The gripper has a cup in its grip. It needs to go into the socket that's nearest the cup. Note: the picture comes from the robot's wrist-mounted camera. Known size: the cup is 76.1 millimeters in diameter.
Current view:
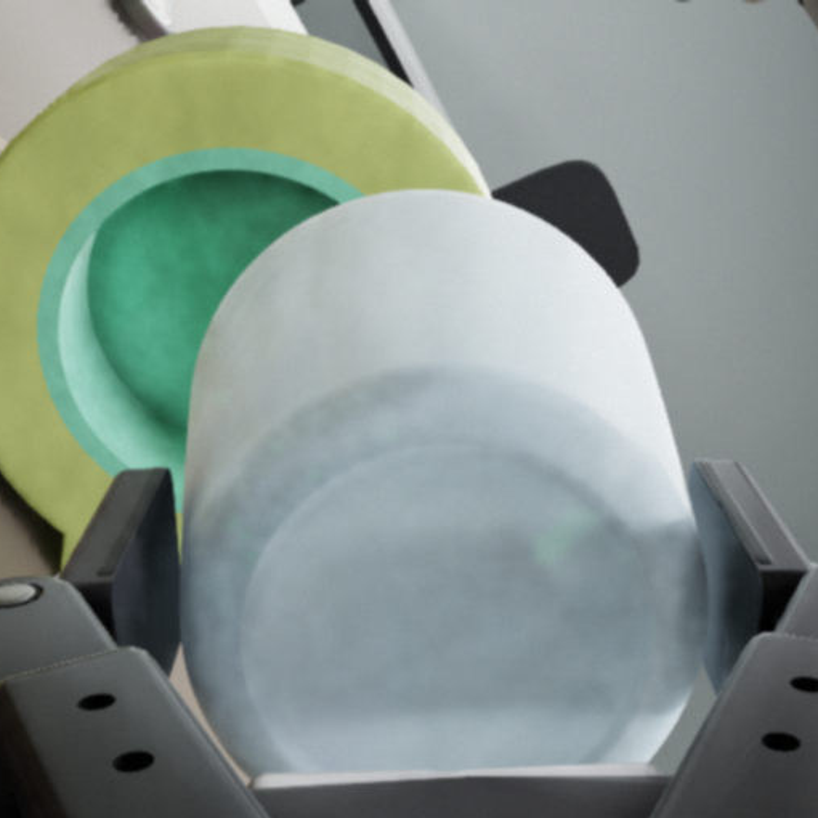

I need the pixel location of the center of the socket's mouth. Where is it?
x=241, y=347
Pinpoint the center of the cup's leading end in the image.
x=425, y=424
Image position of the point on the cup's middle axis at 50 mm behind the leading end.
x=437, y=532
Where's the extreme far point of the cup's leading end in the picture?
x=402, y=635
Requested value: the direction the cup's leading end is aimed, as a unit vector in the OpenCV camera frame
[-0.07, -0.31, 0.95]
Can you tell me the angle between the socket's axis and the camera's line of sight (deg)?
20.5°
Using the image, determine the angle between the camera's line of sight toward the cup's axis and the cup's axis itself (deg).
16.3°
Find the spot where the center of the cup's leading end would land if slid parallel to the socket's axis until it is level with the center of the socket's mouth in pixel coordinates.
x=408, y=270
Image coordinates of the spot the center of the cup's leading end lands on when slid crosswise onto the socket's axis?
x=199, y=523
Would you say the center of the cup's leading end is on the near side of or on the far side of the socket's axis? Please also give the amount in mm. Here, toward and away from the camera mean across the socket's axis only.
Near side, 21.3 mm
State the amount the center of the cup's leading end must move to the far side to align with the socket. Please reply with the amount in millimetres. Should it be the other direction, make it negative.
21.3
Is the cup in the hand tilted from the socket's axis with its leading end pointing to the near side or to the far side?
Far side
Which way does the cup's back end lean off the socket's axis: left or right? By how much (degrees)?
Left, 1.4°
